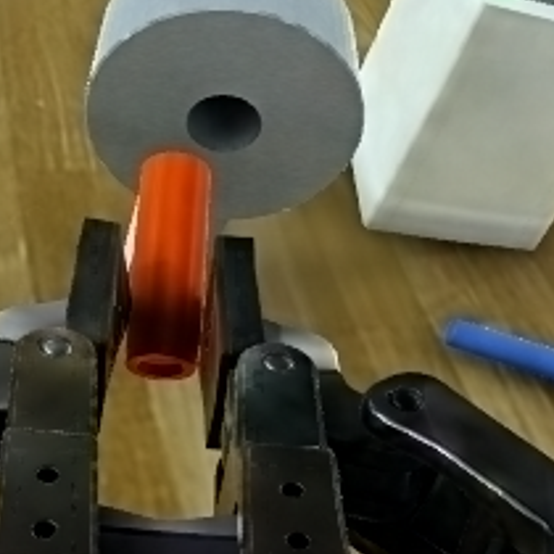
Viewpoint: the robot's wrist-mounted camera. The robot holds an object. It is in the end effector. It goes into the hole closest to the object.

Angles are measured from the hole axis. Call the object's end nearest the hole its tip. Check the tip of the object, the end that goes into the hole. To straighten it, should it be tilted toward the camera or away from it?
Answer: Away from it

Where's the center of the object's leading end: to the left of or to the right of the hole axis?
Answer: left

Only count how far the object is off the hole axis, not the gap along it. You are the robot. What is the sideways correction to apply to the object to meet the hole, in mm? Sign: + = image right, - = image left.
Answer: +9.6 mm

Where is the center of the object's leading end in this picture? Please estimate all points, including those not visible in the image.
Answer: [176, 170]

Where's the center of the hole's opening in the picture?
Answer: [223, 124]

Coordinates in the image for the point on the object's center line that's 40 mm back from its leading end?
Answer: [162, 340]

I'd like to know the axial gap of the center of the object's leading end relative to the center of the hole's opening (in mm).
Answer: 16.3 mm

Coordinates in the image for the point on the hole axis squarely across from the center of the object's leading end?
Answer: [221, 172]

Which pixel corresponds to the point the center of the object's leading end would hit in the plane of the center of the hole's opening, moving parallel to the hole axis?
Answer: [181, 122]
